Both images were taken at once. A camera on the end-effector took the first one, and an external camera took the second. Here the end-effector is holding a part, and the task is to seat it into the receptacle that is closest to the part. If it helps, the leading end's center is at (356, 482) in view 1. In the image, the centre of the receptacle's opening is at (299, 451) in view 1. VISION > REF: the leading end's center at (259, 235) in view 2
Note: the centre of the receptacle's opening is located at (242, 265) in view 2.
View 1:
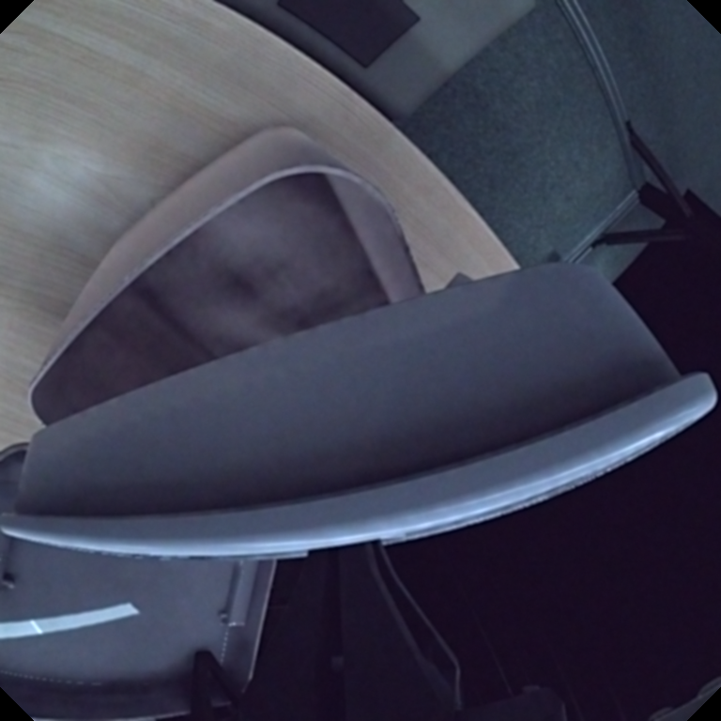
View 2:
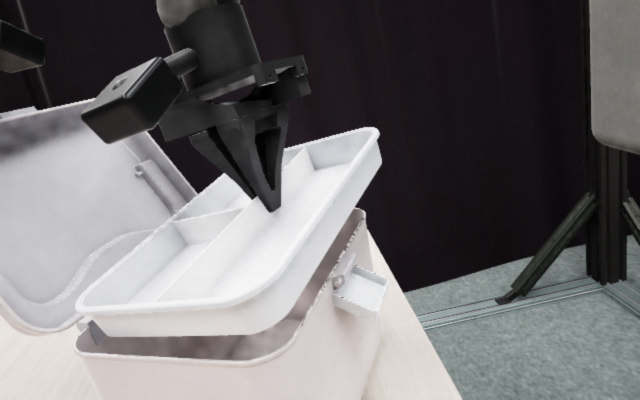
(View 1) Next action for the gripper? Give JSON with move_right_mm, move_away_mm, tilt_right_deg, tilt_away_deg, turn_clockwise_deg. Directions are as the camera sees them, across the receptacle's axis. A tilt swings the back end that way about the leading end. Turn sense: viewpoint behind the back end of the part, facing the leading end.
{"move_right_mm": -21.2, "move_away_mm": 7.9, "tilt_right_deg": 5, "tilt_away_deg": -10, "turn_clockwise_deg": -6}

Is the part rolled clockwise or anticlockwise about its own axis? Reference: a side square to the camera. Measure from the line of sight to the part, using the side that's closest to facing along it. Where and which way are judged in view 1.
anticlockwise
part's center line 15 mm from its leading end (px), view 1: (362, 516)
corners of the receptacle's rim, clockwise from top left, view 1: (16, 408), (353, 134), (474, 454), (291, 529)
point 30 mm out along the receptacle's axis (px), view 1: (312, 510)
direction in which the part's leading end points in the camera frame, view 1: [-0.17, -0.83, 0.53]
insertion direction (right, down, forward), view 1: [-0.26, -0.71, 0.65]
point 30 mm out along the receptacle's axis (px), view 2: (232, 230)
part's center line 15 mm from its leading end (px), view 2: (251, 218)
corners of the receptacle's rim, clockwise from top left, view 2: (58, 351), (225, 217), (369, 206), (277, 363)
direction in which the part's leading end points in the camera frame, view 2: [0.38, 0.85, 0.36]
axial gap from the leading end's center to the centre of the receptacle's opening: 2.46 cm
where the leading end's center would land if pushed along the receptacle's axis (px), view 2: (267, 265)
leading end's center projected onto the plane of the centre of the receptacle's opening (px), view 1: (342, 433)
